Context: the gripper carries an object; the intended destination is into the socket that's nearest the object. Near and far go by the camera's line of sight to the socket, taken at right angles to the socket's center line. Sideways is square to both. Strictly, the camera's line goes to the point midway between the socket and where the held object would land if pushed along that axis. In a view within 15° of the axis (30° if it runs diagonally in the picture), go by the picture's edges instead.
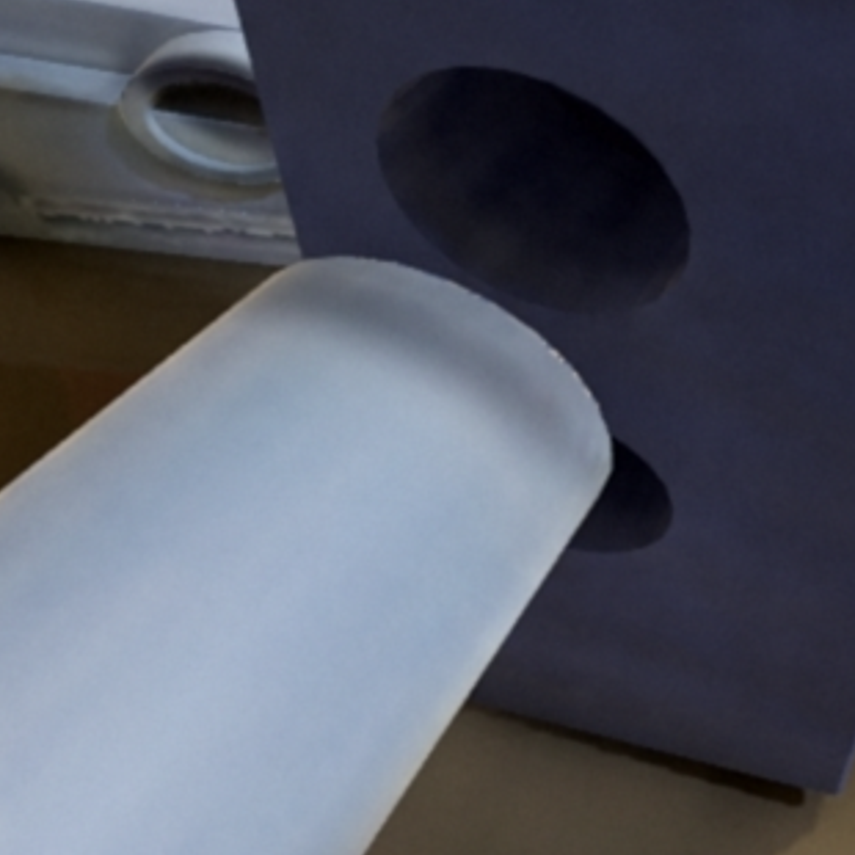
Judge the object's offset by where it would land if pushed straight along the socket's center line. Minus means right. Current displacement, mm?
-3 mm
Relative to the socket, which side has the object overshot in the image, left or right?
Right
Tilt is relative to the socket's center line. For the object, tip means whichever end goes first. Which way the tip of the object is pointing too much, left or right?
It points too much to the right.
